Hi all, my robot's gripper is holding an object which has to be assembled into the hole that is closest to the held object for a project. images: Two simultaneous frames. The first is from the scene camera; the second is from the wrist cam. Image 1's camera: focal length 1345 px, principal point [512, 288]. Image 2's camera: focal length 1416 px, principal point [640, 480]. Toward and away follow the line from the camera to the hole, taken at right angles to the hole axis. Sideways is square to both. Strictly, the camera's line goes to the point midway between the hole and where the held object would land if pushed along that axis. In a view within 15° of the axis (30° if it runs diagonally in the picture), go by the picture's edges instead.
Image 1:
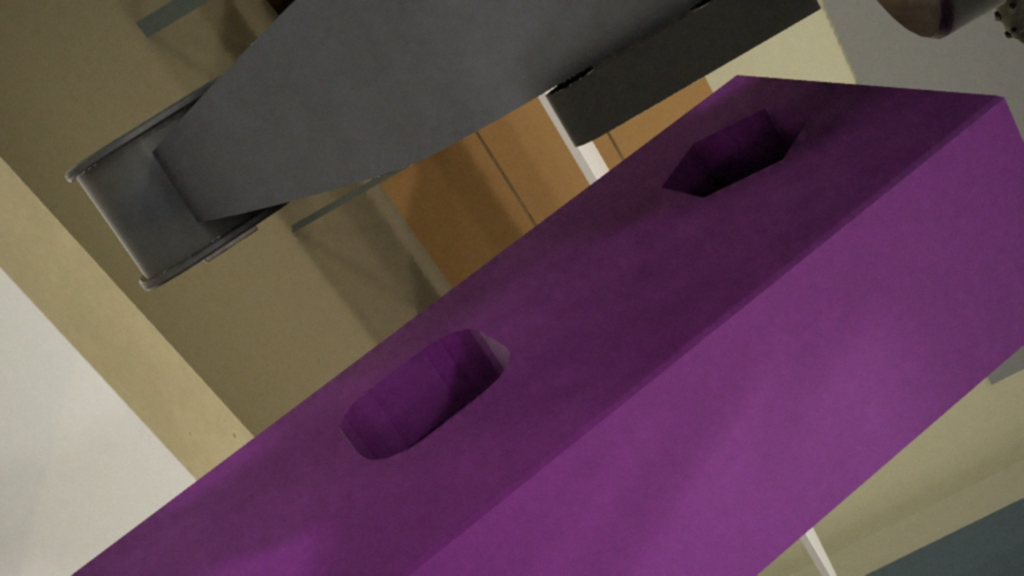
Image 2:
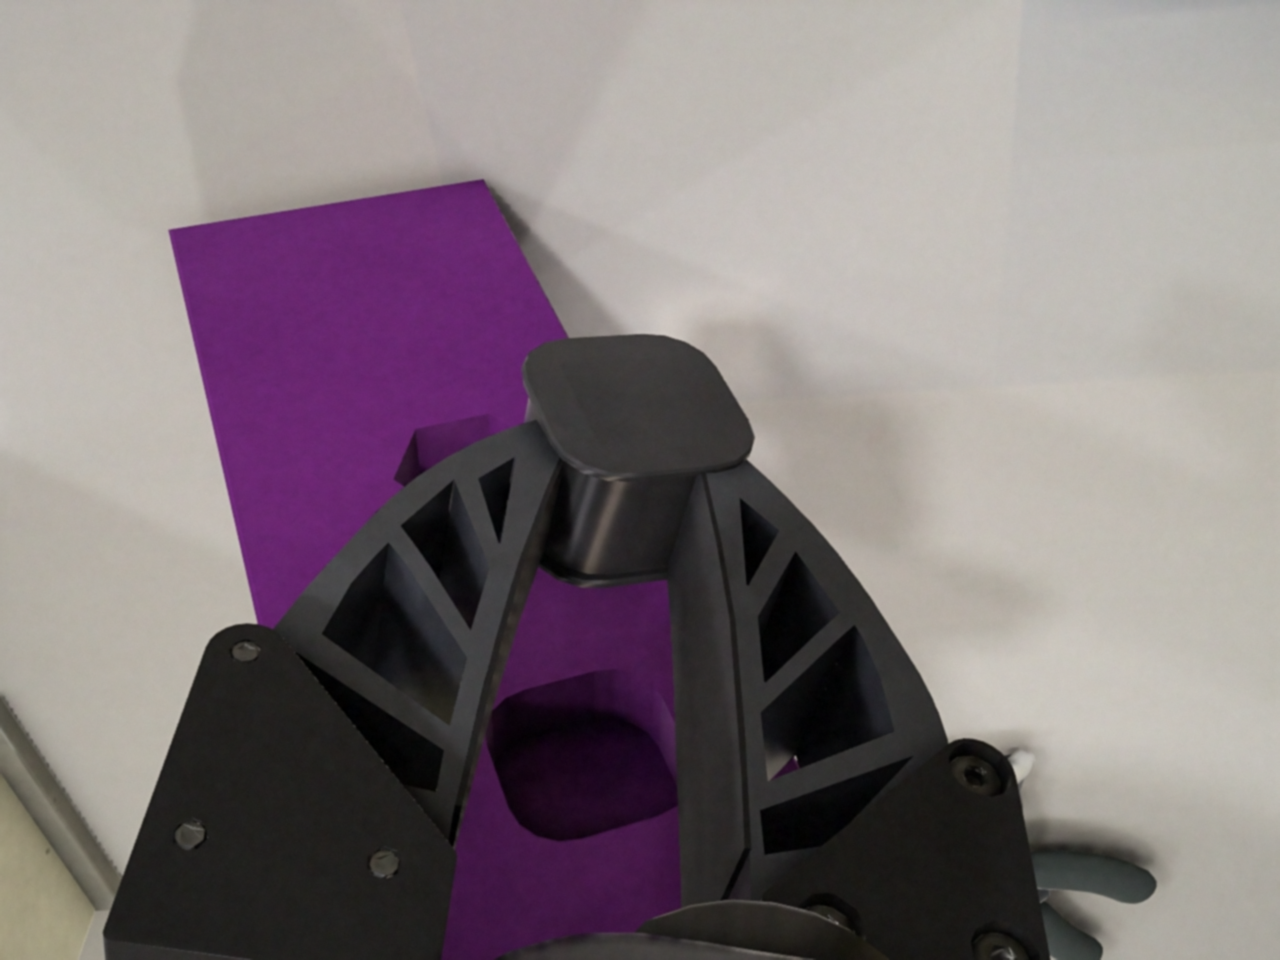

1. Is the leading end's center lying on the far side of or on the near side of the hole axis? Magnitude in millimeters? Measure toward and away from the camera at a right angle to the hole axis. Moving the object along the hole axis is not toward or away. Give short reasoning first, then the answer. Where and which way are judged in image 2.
Image 2: leading end at [608, 517], hole at [588, 750]
Image 1: leading end at [226, 244], hole at [422, 391]
Let g be the gap along the axis, d the offset away from image 2's camera, and s the offset to the right in image 2
s ≈ 2.2 mm
In image 2 it looks 31.1 mm out along the axis: 0.59 g + 0.81 d - 0.01 s = 31.1
In image 1 it looks 34.6 mm out along the axis: 0.92 g + 0.09 d + 0.39 s = 34.6
Solving: g = 35.4 mm, d = 12.6 mm
=> far side, 12.6 mm

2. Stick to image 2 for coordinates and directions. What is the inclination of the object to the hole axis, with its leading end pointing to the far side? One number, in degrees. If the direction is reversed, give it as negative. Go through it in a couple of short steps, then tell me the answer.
If it were straight, the object would be seen about 45° from end-on
It's seen about 47° from end-on
Its rear end leans 47 - 45 = 2° to the far side, so its leading end points to the near side
=> -2

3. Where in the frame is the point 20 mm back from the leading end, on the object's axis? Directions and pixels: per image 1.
[148, 130]

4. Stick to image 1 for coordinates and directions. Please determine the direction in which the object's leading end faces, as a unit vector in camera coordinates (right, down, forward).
[0.52, 0.83, 0.21]

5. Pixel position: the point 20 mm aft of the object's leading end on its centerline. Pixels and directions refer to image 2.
[637, 405]

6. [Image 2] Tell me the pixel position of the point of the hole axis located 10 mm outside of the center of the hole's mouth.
[588, 708]

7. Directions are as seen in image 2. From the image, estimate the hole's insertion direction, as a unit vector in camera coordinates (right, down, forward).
[-0.03, 0.73, 0.68]

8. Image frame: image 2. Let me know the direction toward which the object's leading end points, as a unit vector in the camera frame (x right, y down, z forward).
[-0.20, 0.73, 0.65]

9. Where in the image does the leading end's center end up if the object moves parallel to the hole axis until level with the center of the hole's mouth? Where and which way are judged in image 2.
[604, 683]

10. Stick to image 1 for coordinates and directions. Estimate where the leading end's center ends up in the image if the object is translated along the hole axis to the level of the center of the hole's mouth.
[354, 423]
